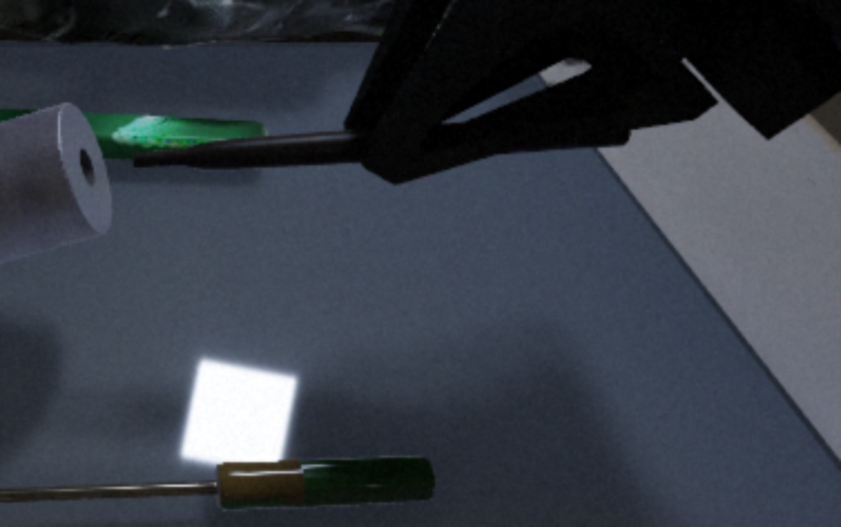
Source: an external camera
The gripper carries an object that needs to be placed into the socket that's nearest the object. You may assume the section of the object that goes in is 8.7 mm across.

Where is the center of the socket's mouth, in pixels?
x=87, y=167
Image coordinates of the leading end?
x=133, y=160
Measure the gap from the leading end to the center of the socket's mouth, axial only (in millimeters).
13 mm
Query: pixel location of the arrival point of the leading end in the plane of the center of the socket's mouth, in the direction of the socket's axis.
x=87, y=173
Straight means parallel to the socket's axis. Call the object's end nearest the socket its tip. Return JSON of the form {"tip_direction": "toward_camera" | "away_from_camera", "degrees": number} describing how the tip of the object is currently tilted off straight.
{"tip_direction": "toward_camera", "degrees": 13}
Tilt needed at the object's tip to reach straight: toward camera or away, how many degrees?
Away, 13°
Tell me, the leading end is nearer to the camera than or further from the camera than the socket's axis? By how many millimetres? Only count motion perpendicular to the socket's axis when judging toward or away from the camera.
Nearer, 1 mm
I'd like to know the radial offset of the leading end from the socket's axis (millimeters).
2 mm
